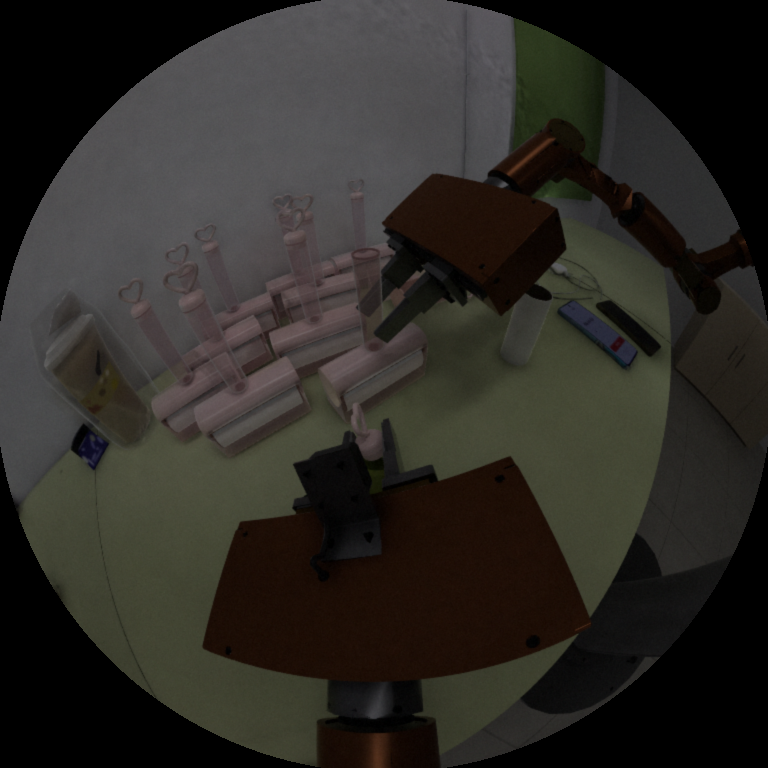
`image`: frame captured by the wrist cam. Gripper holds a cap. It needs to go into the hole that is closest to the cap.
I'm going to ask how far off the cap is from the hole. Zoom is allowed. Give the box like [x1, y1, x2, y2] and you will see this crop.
[330, 360, 460, 490]
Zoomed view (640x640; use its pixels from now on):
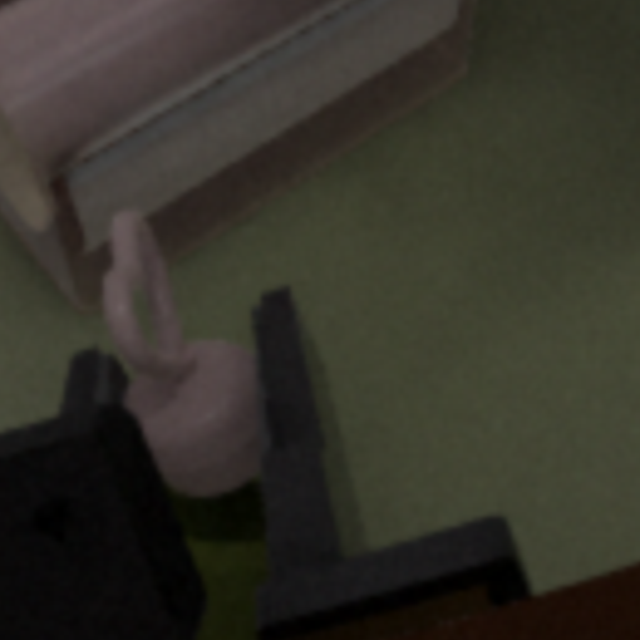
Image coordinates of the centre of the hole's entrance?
(226,509)
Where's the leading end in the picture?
(221,452)
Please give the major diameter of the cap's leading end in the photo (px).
123 px
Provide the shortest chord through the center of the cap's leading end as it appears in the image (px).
75 px
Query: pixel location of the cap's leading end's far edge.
(215,414)
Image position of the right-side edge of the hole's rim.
(300,509)
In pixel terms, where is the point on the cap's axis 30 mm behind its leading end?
(142,300)
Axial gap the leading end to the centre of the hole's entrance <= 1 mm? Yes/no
no
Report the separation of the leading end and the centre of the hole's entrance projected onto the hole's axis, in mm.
11 mm
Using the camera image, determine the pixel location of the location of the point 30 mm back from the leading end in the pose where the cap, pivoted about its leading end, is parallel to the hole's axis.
(223,262)
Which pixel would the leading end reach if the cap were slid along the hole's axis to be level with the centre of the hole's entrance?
(220,517)
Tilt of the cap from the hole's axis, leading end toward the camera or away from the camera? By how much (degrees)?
away, 17°
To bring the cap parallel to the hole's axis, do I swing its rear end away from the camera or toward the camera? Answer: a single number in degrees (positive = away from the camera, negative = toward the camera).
17
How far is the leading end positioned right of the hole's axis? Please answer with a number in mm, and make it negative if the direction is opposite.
-1
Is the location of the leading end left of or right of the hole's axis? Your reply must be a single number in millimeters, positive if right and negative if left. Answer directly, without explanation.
-1
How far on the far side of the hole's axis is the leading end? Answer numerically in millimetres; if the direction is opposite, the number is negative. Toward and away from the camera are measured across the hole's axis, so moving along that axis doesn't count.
-3
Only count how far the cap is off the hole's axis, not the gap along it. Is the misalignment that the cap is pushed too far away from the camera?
No
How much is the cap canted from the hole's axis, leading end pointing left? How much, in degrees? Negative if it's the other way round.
-22
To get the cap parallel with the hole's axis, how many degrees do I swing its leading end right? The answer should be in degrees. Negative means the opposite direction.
-22
